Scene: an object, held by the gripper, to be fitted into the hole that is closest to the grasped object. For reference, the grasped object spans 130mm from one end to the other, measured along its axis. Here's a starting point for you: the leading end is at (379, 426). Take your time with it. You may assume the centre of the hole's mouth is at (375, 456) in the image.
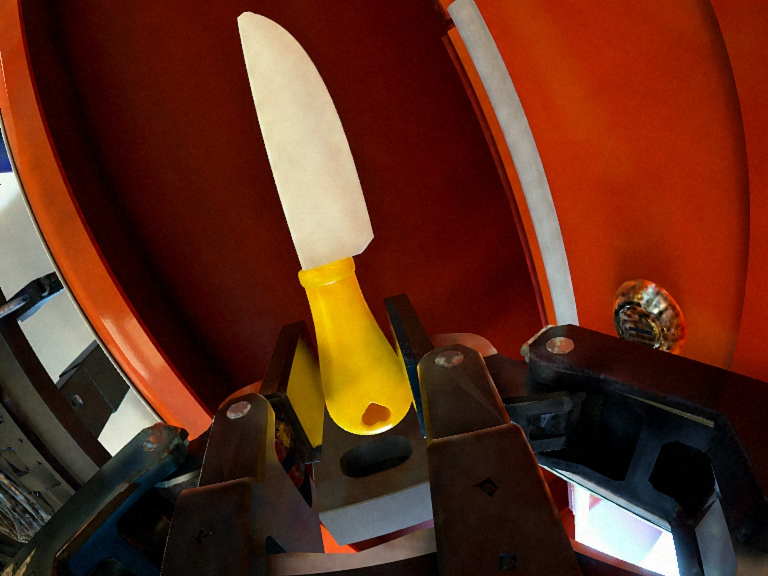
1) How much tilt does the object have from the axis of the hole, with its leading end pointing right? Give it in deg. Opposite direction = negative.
0
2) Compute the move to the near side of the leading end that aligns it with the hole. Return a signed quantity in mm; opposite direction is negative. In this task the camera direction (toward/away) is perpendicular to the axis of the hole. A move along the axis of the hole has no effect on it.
-5
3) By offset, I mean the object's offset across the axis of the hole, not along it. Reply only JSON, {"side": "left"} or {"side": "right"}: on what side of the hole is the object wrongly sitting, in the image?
{"side": "right"}
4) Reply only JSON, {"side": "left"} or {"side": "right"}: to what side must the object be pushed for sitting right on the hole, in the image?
{"side": "left"}
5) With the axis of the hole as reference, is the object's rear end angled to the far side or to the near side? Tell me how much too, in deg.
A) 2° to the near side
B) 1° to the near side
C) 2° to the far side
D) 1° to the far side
C
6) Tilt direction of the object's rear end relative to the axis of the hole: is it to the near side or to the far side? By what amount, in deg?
2° to the far side
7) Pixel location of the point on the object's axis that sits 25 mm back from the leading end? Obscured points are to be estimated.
(357, 363)
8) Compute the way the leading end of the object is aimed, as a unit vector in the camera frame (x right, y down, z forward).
[0.25, 0.92, 0.30]
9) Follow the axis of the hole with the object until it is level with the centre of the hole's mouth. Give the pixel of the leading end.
(391, 460)
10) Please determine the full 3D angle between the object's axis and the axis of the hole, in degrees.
2
